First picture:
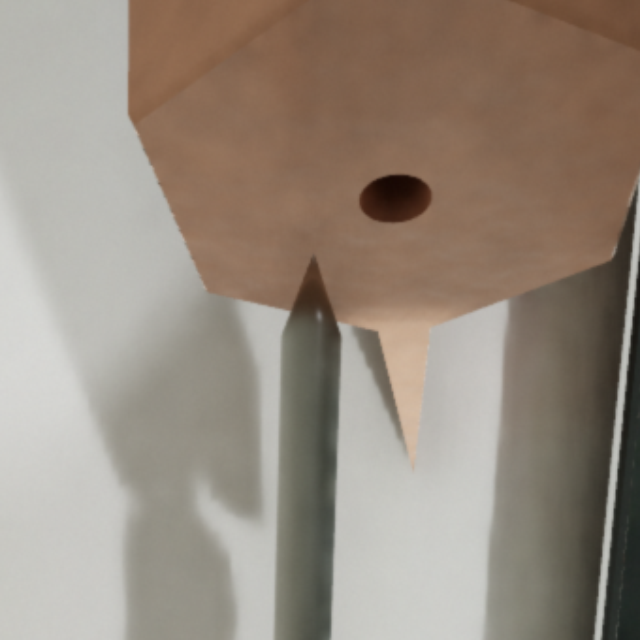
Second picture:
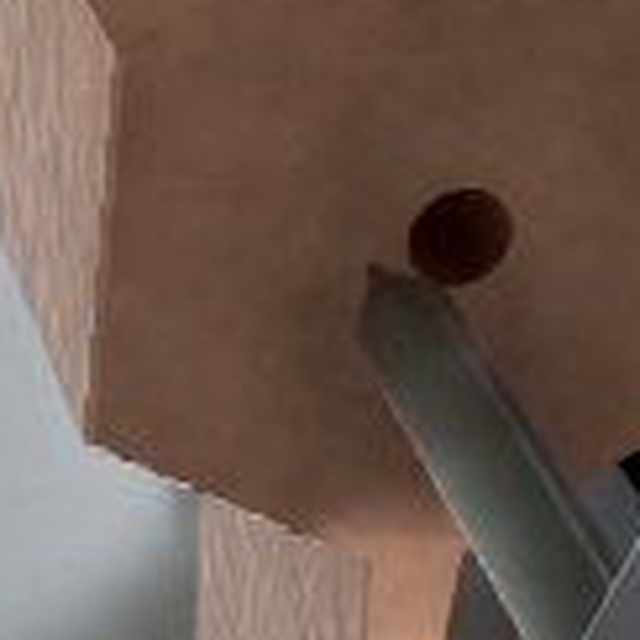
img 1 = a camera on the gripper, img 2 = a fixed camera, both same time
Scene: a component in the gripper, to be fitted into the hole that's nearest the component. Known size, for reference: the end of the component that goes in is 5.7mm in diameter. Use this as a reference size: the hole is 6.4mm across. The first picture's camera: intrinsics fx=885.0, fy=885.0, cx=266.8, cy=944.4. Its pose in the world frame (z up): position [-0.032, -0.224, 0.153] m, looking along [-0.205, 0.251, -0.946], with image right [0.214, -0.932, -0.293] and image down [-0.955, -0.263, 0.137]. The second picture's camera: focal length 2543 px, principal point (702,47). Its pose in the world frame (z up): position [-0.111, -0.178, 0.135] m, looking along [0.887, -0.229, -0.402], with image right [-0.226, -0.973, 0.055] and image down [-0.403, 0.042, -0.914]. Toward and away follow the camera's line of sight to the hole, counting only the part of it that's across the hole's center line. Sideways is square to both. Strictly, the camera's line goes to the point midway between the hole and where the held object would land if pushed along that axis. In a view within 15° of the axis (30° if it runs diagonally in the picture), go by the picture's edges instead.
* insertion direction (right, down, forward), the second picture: [-0.41, -0.39, 0.83]
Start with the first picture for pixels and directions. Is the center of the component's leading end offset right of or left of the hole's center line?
left
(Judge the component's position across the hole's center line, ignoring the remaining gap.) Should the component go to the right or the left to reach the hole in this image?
The right
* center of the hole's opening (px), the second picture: (460,238)
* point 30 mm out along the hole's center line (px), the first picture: (379,554)
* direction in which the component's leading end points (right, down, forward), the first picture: [0.03, -0.98, -0.19]
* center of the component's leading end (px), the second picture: (368,262)
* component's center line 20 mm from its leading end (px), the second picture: (488,463)
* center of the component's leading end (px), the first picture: (313,252)
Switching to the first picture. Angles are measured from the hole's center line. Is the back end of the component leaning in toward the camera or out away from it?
away
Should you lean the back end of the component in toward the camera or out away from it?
toward
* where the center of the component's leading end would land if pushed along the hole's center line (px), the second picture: (345,227)
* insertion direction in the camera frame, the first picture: [0.03, -0.99, -0.15]
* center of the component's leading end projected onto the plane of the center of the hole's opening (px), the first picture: (315,199)
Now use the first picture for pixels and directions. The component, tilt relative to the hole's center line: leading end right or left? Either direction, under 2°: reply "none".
none
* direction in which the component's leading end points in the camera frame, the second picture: [-0.40, -0.42, 0.82]
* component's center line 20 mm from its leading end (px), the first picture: (305,491)
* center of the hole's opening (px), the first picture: (395,199)
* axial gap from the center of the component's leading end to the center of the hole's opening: 4.3 mm
